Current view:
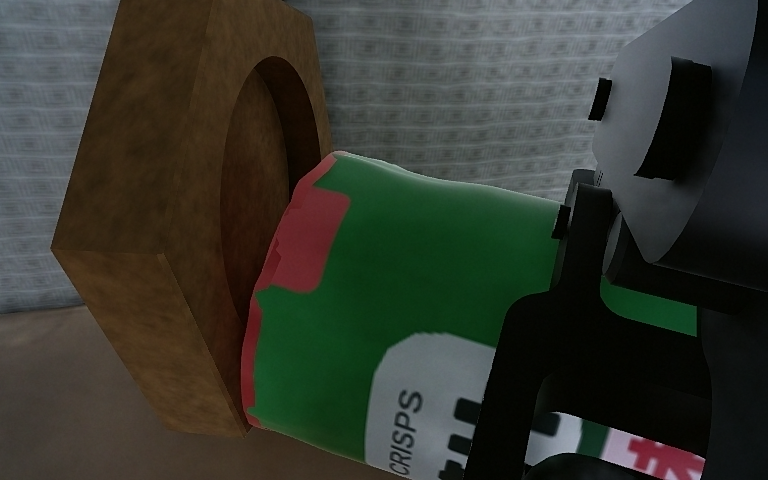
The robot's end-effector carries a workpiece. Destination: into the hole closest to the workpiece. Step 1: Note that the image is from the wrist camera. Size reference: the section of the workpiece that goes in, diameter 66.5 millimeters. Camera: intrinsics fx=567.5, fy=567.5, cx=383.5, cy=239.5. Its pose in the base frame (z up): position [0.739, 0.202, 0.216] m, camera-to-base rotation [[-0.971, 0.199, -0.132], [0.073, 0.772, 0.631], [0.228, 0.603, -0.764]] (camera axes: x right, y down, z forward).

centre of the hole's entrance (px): (283, 203)
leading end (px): (307, 286)
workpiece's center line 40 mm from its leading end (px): (471, 334)
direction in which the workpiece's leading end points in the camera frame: [-0.95, -0.25, 0.21]
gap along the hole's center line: 7.9 mm
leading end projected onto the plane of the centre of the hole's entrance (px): (276, 285)
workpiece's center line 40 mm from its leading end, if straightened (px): (477, 297)

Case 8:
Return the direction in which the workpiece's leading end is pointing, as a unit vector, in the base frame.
[0.84, -0.13, -0.53]

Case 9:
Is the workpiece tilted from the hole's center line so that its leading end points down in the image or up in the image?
up

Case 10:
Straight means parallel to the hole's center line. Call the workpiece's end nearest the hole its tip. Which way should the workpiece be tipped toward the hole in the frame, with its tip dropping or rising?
dropping

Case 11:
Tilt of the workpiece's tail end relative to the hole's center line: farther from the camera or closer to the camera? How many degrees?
closer, 3 degrees

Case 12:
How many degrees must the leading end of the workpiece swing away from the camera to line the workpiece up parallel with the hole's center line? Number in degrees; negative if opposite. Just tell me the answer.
-3

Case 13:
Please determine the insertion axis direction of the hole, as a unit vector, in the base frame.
[0.93, 0.00, -0.38]

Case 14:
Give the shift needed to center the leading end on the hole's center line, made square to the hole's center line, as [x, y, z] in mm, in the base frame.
[-5.6, -13.7, -13.6]

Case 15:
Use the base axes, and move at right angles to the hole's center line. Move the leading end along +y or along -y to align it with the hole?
-y

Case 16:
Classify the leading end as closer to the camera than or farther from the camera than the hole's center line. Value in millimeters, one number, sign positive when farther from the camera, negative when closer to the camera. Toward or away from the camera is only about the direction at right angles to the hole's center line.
-2.2

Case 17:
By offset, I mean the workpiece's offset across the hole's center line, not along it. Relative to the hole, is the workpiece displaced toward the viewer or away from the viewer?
Toward the viewer

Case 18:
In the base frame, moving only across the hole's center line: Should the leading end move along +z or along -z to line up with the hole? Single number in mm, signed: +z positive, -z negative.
-13.6
